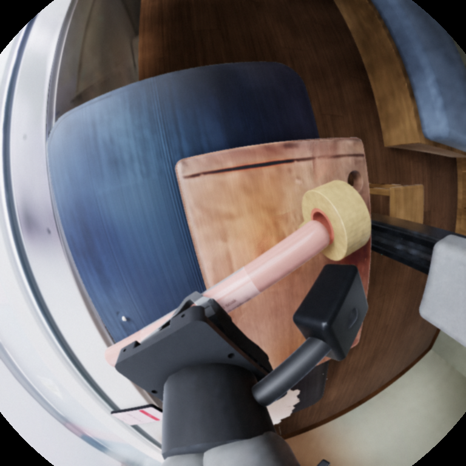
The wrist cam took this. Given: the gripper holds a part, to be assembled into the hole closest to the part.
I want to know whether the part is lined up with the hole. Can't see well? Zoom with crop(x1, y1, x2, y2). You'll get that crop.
crop(200, 180, 380, 360)
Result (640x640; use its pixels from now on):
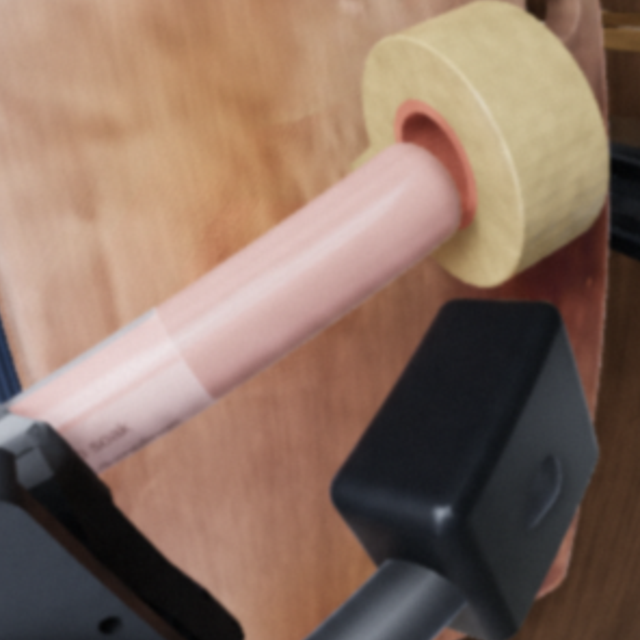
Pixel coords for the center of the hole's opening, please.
[433, 165]
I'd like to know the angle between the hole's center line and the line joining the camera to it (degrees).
62.5°
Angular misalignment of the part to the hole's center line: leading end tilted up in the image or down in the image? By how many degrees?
Up, 9.6°
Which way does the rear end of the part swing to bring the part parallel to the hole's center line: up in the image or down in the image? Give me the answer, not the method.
Up
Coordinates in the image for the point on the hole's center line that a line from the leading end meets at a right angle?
[427, 168]
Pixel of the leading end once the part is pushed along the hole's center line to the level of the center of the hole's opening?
[449, 170]
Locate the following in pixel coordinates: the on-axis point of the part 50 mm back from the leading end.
[290, 284]
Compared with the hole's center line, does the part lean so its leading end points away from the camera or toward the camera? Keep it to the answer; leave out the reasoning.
Toward
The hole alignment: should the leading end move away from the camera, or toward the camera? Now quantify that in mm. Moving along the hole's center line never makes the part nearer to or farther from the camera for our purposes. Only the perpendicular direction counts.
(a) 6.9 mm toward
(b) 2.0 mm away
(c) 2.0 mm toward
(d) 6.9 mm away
d
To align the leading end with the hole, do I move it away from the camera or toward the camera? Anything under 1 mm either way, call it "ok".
Away
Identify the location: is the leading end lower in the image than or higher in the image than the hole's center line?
Lower
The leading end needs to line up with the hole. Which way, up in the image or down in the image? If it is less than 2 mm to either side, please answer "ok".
Up
